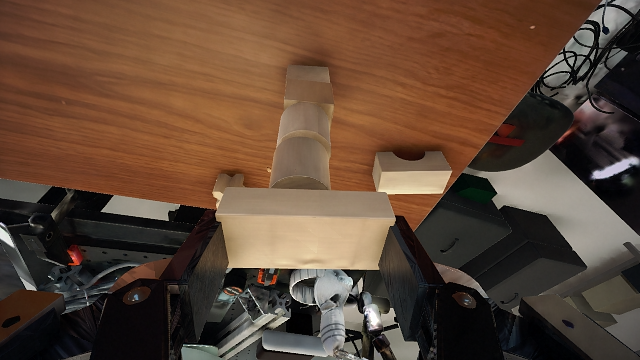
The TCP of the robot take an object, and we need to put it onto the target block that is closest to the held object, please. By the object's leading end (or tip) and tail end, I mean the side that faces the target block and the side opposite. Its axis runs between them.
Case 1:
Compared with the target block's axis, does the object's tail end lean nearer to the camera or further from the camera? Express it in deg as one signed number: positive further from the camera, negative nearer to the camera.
-6
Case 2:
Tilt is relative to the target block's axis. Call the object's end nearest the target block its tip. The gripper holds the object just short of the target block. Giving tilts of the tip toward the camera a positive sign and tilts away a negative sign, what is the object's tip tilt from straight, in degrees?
-6°
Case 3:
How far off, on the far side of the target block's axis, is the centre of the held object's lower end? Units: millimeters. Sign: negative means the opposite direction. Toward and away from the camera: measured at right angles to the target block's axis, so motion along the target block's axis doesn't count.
-4
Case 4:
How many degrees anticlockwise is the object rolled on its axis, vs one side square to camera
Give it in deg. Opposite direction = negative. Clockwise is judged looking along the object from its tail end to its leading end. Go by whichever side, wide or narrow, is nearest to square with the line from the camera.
-2
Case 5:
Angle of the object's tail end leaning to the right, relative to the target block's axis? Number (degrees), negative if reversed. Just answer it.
0
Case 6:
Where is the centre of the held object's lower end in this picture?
(306, 216)
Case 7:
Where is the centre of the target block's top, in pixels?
(300, 199)
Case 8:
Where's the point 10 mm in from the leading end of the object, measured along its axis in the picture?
(306, 234)
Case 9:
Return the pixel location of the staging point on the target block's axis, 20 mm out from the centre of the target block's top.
(298, 236)
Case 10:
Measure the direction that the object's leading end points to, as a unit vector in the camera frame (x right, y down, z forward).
[-0.03, -0.60, 0.80]
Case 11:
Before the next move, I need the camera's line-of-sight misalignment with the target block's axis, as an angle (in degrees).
47
